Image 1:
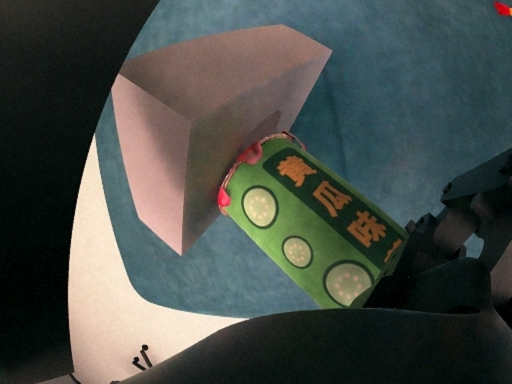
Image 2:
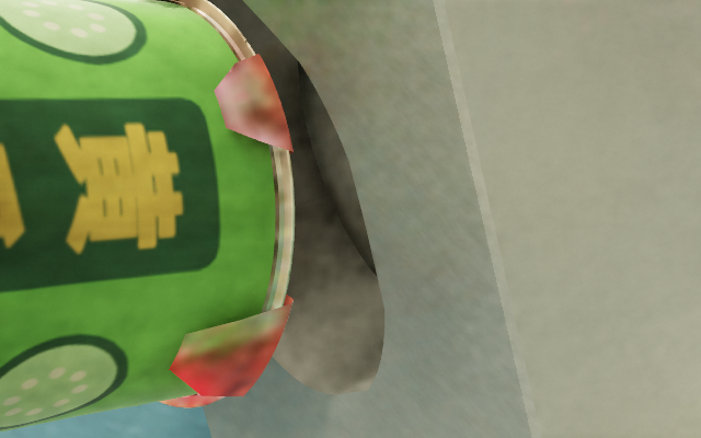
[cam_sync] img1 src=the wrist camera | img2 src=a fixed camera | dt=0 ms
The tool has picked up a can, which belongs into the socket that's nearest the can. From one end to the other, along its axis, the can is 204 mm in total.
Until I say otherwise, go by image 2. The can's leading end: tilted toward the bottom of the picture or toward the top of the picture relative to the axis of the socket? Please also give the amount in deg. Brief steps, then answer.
Leading end at (171, 200)
20 mm back along its center line: (61, 208)
If it were straight, that would be at (56, 241)
The difference has a component of 29.2 px toward the top of the picture
At about 6.46 px/mm, that's 29.2 / 6.46 = 4.5 mm
Its back end leans asin(4.5 / 20) = 13° that way, so its leading end points toward the bottom of the picture
Final answer: Down, 13°
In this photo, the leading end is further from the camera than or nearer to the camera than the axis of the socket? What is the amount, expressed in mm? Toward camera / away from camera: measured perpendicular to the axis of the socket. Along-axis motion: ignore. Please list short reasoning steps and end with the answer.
Image 2: leading end at (171, 200), socket at (263, 200)
Image 1: leading end at (259, 176), socket at (250, 155)
Let g be the gap along the axis, d the offset away from image 2's camera, and s the offset downward in image 2
s ≈ -5.0 mm
In image 2 it looks 14.1 mm out along the axis: 0.93 g + 0.38 d = 14.1
In image 1 it looks 7.3 mm across the axis (down is positive): 0.51 d - 0.86 s = 7.3
Solving: g = 12.8 mm, d = 5.9 mm
Final answer: Further, 5.9 mm
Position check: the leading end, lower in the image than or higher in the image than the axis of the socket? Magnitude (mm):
Higher, 5.0 mm
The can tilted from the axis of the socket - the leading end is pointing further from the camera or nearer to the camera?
Further
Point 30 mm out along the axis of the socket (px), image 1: (286, 182)
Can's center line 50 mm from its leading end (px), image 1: (316, 225)
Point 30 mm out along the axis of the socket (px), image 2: (93, 262)
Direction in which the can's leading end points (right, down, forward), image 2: [0.75, -0.07, 0.66]
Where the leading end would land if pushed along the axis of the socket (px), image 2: (240, 176)
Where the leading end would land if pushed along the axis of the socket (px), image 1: (244, 164)
